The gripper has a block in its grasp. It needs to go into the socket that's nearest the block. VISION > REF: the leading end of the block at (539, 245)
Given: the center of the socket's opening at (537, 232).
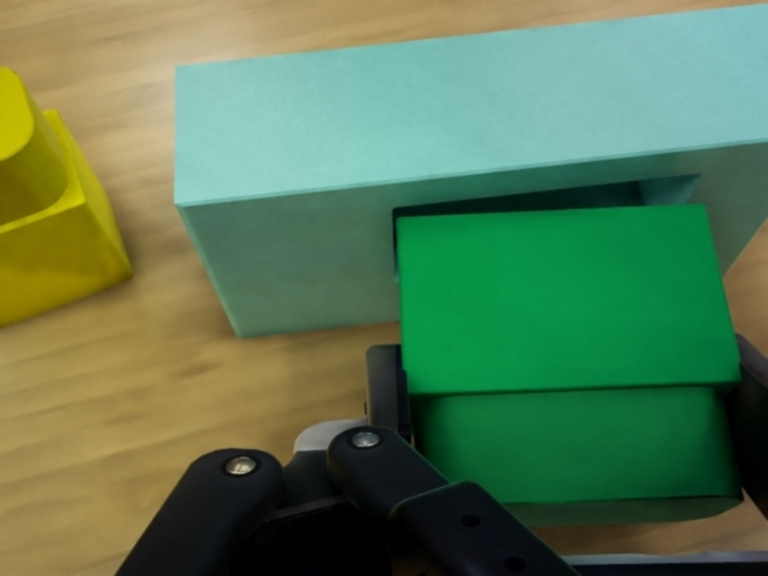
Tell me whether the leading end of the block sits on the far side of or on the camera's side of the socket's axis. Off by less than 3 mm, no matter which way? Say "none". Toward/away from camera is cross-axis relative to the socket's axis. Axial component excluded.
none

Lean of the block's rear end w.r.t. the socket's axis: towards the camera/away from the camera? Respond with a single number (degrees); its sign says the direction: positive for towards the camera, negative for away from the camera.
-1

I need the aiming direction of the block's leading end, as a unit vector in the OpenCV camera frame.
[-0.03, -0.91, 0.42]

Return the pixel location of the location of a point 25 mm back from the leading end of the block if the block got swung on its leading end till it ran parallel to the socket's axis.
(564, 348)

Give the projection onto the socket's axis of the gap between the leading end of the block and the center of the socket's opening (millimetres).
3.7

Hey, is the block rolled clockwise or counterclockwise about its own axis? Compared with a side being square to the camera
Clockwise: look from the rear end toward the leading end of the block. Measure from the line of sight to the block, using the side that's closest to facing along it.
Clockwise

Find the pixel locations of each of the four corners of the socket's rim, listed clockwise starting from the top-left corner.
(392, 207), (703, 172), (658, 252), (394, 282)

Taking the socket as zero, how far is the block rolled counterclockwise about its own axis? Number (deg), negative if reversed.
1

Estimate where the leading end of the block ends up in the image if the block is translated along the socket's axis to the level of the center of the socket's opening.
(536, 231)

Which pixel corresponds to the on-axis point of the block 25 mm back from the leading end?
(553, 351)

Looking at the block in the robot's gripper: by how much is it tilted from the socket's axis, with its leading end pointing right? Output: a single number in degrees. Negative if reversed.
5

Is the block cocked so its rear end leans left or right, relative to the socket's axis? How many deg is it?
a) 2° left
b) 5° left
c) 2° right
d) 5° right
b

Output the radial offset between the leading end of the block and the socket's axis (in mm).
0.3
